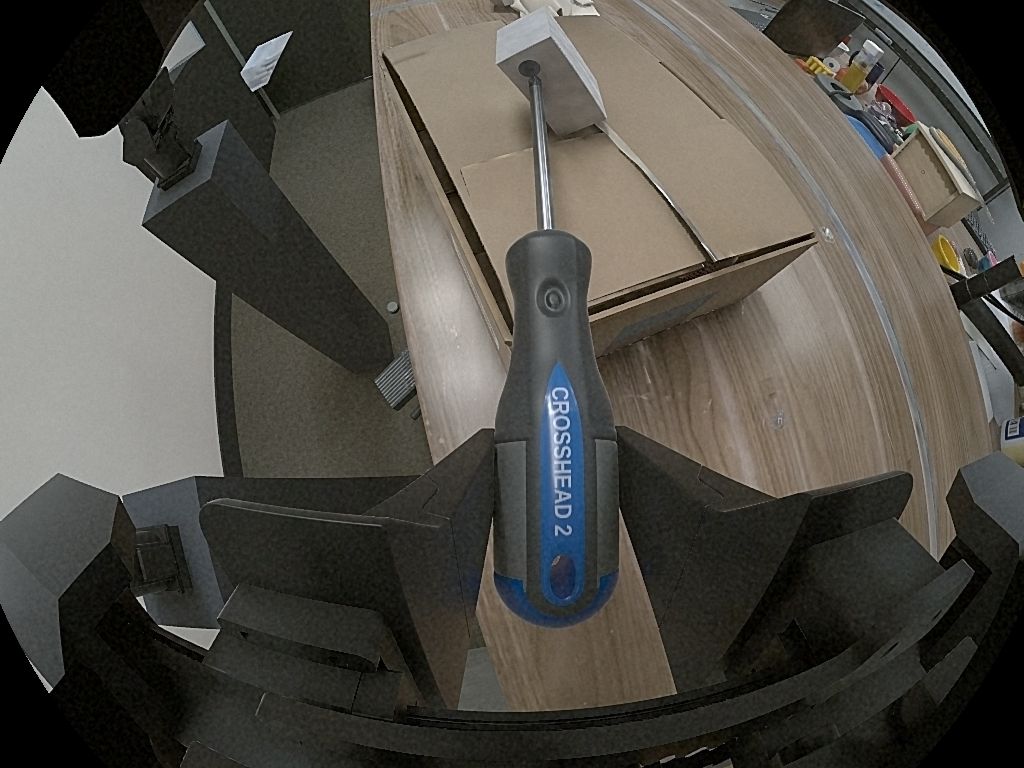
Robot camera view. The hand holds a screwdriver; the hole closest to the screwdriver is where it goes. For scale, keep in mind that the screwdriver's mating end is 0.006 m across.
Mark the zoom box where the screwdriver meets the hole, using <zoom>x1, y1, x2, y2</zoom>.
<zoom>490, 30, 590, 130</zoom>
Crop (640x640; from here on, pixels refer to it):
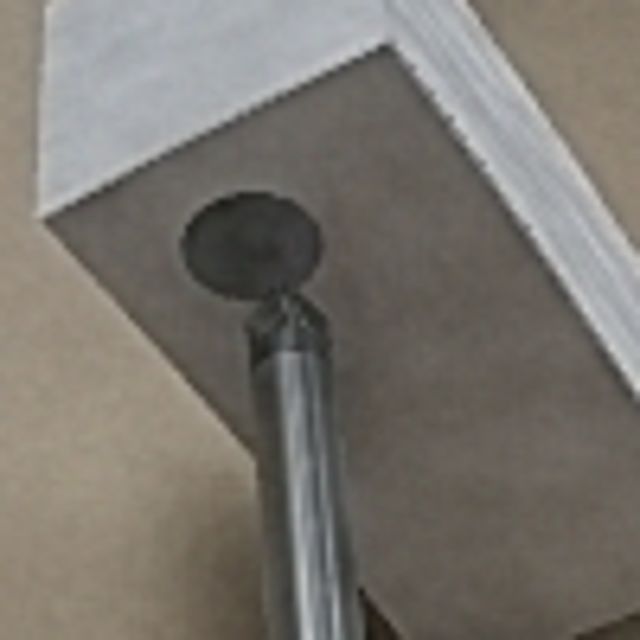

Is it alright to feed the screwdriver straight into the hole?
No. Shift the screwdriver 2.0 mm left and 2.5 mm towards the camera. Then guide it straight in.

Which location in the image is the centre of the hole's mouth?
(252, 247)

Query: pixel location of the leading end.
(284, 289)

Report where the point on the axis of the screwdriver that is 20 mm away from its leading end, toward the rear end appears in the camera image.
(296, 427)

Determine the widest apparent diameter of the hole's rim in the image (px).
142

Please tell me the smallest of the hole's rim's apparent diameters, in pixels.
109

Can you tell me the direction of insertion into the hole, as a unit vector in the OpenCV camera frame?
[-0.01, -0.98, 0.22]

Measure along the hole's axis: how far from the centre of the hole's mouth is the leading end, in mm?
3.0 mm

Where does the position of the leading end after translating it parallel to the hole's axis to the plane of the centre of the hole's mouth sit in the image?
(282, 271)

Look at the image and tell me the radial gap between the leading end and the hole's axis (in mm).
3.2
